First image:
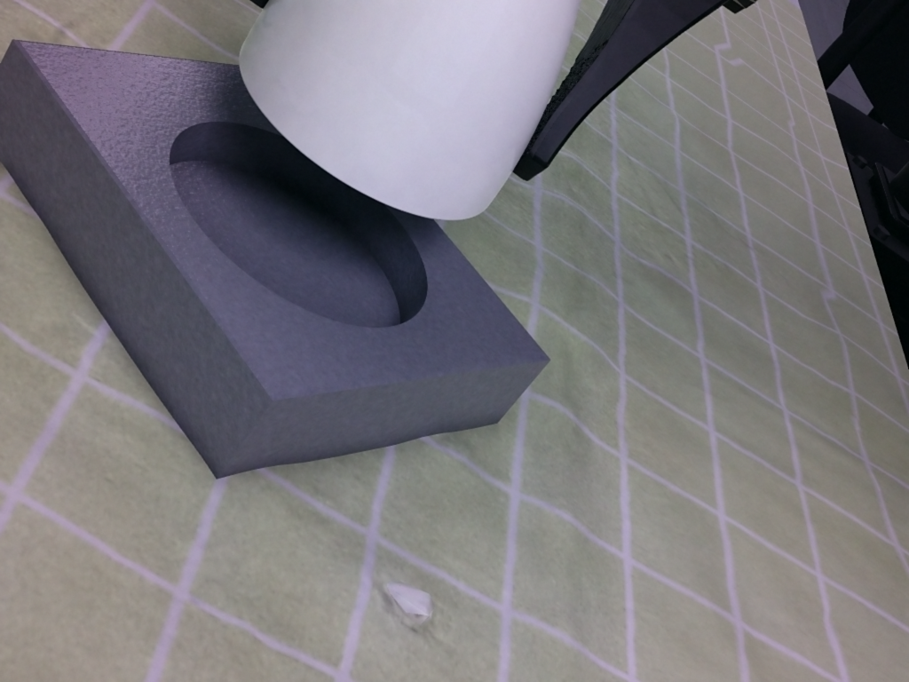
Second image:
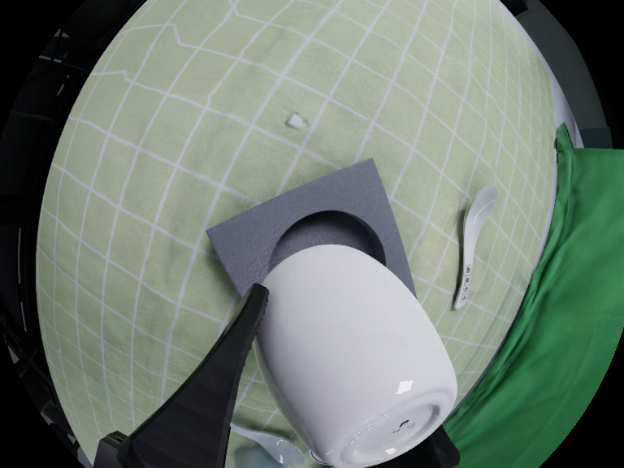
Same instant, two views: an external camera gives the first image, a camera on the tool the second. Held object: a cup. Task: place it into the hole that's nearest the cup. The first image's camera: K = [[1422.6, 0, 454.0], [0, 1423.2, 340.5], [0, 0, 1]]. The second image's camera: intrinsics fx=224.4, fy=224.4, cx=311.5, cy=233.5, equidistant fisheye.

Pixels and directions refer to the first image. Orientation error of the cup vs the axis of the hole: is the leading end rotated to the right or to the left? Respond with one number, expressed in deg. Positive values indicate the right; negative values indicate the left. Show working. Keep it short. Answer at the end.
Leading end at (367, 125)
30 mm back along its center line: (425, 34)
If it were straight, that would be at (428, 35)
The difference has a component of 3.3 px to the left
At about 3.97 px/mm, that's 3.3 / 3.97 = 0.8 mm
Its back end leans asin(0.8 / 30) = 2° that way, so its leading end points to the right
=> +2
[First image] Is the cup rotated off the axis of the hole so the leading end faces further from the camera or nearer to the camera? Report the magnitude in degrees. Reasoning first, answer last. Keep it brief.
If it were straight, the cup would be seen about 66° from end-on
It's seen about 65° from end-on
Its back end leans 66 - 65 = 1° nearer to the camera, so its leading end points further from the camera
=> further, 1°
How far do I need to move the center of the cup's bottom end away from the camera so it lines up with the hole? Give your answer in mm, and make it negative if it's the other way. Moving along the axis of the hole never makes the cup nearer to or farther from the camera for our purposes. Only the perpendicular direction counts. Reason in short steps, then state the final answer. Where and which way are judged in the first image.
The first image: leading end at (367, 125), hole at (302, 220)
The second image: leading end at (326, 315), hole at (331, 274)
Let g be the gap along the axis, d the offset away from the first image's camera, and s the offset to the right in the first image
s ≈ 0.1 mm
In the first image it looks 30.6 mm out along the axis: 0.88 g + 0.47 d = 30.6
In the second image it looks -16.1 mm across the axis (right is positive): -0.94 d - 0.34 s = -16.1
Solving: g = 25.6 mm, d = 17.1 mm
=> -17.1
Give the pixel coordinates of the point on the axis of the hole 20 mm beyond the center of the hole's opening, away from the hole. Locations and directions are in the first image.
(341, 163)
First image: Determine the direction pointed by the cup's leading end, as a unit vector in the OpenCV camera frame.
[-0.52, 0.69, 0.50]
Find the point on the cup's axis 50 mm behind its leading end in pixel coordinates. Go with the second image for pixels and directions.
(365, 380)
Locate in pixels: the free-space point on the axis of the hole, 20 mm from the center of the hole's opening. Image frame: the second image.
(341, 285)
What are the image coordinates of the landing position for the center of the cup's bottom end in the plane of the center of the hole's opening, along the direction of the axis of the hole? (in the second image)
(316, 296)
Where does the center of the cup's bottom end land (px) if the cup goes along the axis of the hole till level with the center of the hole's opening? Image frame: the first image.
(319, 196)
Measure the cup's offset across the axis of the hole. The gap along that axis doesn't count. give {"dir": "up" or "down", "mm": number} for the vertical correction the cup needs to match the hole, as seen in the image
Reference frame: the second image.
{"dir": "up", "mm": 14.4}
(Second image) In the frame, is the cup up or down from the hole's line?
It's down from the line in the frame.
